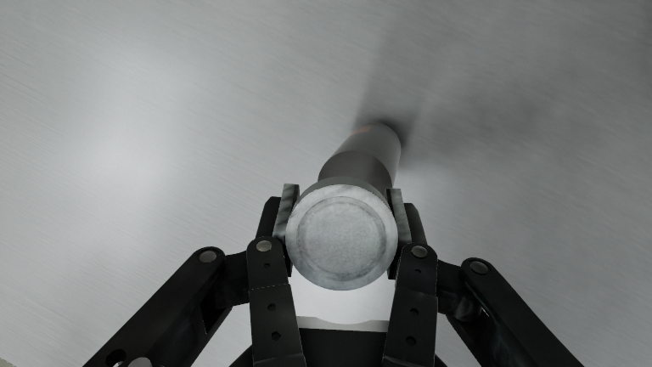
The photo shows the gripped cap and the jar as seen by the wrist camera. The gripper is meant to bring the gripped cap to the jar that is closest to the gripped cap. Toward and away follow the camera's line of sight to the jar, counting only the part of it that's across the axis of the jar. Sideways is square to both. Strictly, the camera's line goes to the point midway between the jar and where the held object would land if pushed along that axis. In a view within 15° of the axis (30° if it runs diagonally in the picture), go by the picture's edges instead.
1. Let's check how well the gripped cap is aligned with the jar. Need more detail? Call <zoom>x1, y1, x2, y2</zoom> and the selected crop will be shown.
<zoom>240, 100, 470, 330</zoom>
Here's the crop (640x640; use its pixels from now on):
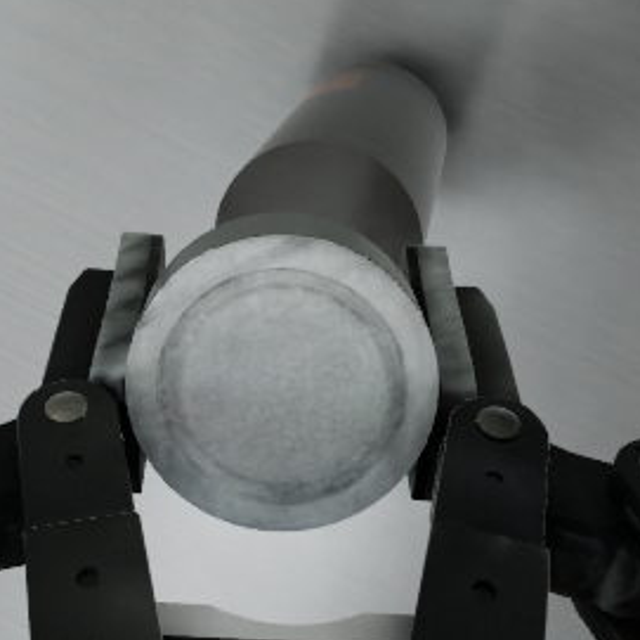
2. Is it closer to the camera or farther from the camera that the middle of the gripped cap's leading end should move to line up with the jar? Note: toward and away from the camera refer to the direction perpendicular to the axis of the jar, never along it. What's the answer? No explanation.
farther
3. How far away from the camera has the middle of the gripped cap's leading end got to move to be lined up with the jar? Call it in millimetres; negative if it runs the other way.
5.0
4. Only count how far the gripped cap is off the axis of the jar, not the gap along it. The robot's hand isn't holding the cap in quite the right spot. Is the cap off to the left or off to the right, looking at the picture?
It's off to the right.
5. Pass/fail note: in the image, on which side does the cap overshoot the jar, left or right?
Right
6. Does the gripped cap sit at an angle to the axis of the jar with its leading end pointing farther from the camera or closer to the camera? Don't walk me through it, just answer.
farther
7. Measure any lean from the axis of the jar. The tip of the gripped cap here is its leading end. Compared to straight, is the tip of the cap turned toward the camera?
No
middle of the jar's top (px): (316, 243)
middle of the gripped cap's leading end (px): (280, 353)
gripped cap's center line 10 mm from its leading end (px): (281, 381)
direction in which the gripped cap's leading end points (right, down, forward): [0.03, -0.25, 0.97]
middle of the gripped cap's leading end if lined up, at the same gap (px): (251, 374)
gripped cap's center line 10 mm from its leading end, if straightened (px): (266, 386)
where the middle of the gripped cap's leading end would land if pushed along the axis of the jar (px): (339, 227)
